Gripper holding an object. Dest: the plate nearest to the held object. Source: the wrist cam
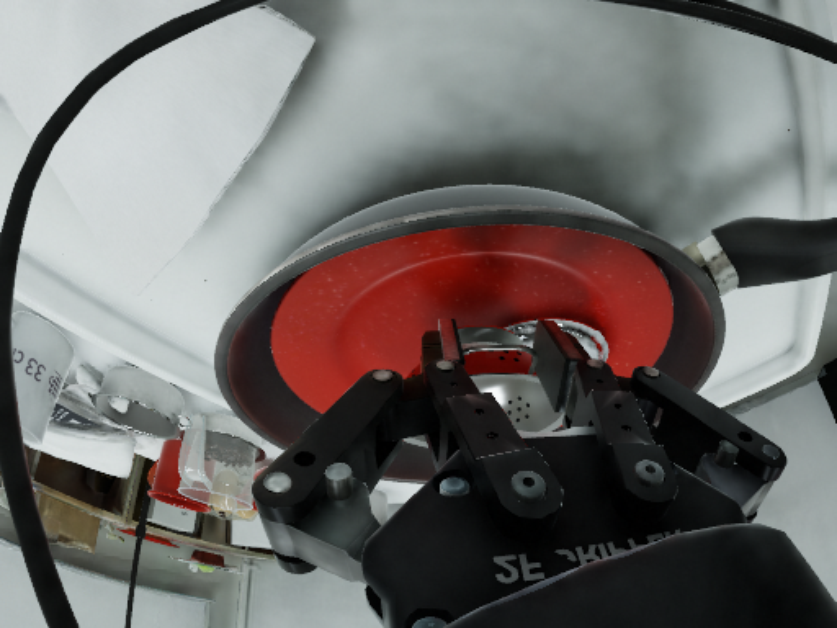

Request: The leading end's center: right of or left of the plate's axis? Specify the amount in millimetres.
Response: Left, 0.8 mm
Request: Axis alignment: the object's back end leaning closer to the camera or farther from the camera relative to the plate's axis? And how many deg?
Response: Farther, 2°
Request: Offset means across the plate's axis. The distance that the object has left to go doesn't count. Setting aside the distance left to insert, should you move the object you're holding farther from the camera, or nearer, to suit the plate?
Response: Farther
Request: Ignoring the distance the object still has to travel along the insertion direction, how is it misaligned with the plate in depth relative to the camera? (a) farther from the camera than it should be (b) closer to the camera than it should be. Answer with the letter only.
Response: b
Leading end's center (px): (473, 353)
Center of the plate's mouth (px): (477, 372)
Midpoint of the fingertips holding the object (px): (493, 340)
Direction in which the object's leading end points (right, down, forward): [0.00, -0.80, 0.59]
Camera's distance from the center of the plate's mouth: 26.6 cm
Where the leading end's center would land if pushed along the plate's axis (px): (473, 343)
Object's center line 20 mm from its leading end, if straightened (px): (476, 384)
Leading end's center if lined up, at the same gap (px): (477, 381)
